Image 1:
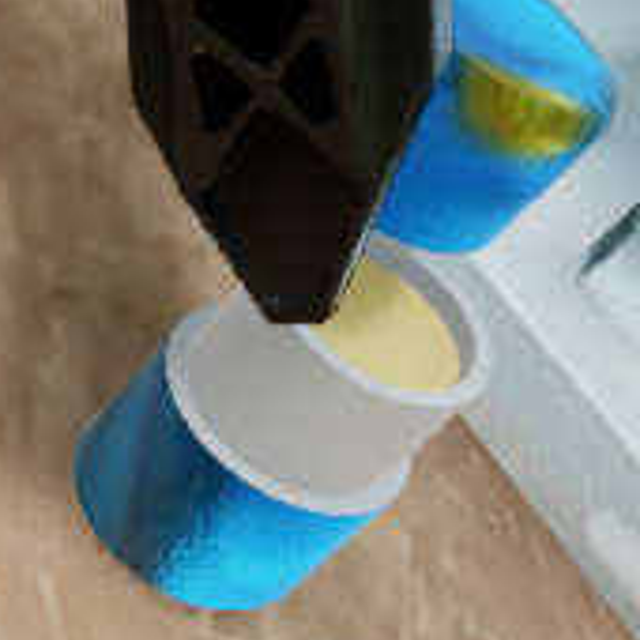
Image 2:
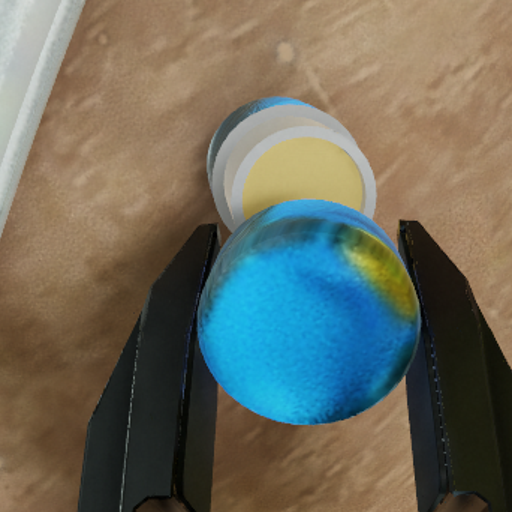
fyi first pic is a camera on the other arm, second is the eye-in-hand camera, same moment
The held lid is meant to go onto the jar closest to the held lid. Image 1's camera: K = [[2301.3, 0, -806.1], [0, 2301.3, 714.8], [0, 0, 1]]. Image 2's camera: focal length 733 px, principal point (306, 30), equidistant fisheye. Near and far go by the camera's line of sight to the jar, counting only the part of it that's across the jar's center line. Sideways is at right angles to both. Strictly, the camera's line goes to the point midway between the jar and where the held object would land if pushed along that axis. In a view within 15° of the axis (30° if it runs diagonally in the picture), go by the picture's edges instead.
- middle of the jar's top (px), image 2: (305, 199)
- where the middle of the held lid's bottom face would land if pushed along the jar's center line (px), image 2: (296, 271)
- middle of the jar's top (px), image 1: (383, 311)
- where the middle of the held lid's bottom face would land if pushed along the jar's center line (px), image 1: (291, 227)
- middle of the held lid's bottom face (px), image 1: (360, 151)
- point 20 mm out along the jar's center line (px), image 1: (507, 186)
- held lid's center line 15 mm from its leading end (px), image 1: (465, 42)

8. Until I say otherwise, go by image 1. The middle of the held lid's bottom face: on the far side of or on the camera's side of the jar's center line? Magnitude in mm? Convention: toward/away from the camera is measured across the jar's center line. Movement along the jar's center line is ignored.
far side, 2.0 mm

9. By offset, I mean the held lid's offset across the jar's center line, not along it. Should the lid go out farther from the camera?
No
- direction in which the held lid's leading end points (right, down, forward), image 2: [0.00, 0.03, 1.00]

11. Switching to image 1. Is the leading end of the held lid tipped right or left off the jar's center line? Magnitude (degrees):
left, 2°

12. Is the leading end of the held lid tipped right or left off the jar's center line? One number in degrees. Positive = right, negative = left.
-2
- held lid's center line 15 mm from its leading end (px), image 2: (309, 324)

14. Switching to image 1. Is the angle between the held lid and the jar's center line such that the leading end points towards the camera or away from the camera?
towards

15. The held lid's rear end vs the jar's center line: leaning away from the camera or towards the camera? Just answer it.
away
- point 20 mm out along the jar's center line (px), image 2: (328, 226)
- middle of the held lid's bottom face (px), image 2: (309, 293)
